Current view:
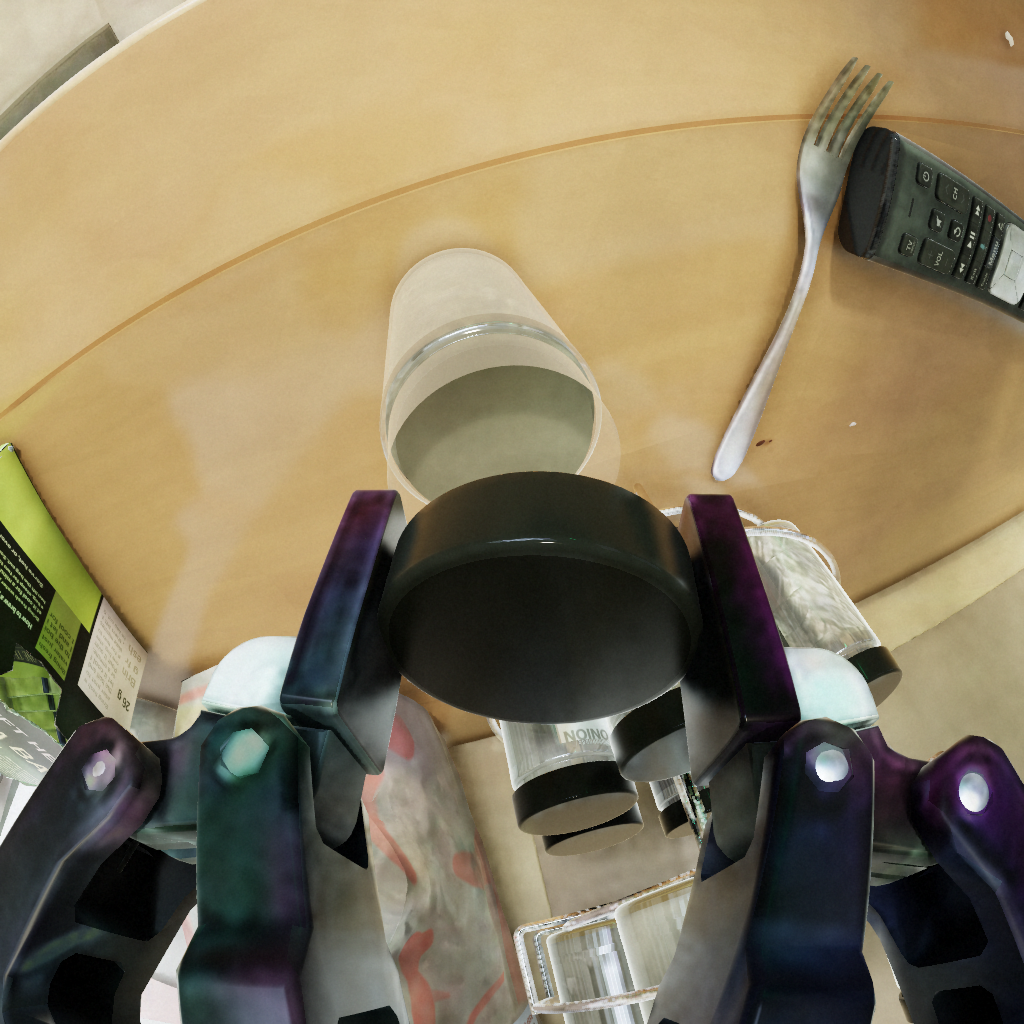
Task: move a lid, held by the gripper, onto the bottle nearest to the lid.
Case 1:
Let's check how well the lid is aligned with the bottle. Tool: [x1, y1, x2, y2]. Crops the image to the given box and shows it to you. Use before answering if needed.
[340, 280, 880, 820]
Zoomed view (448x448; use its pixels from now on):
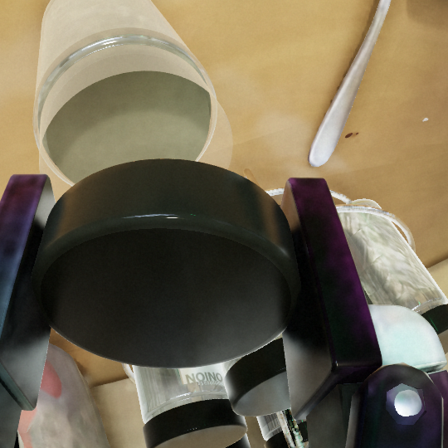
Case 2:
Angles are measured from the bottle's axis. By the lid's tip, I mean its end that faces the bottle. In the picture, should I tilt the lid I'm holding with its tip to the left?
Yes
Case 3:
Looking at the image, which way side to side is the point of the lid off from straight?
Right
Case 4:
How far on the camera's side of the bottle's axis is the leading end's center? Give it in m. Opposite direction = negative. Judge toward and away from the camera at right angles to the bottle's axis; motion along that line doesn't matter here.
-0.009
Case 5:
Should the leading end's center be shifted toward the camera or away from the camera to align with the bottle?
Toward
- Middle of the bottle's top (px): [129, 131]
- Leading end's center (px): [167, 256]
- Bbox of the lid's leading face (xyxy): [44, 157, 290, 320]
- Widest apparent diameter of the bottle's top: 165 px
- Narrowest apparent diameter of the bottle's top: 139 px
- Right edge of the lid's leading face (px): [291, 242]
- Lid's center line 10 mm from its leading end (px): [165, 301]
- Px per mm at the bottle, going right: 4.5
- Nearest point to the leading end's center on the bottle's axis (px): [156, 224]
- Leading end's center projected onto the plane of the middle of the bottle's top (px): [139, 161]
